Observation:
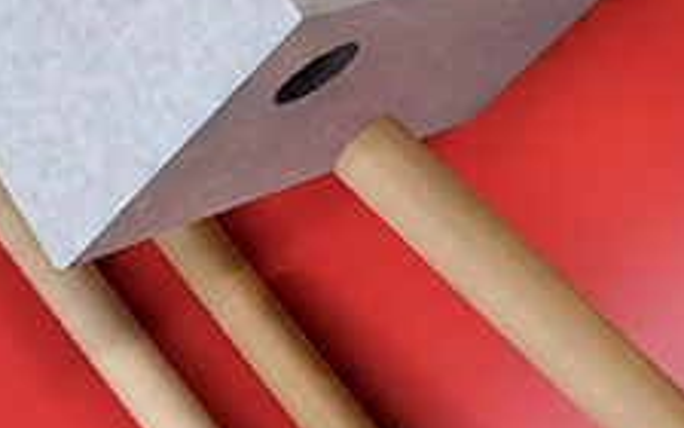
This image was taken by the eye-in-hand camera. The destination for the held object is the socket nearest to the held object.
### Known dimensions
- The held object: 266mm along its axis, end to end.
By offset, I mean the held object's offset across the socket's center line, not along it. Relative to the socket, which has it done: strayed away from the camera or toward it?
away
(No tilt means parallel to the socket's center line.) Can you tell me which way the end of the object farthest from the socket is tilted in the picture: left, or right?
Right
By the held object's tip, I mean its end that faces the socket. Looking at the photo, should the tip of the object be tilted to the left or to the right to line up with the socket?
To the right.
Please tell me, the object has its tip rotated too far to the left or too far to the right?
Too far to the left.
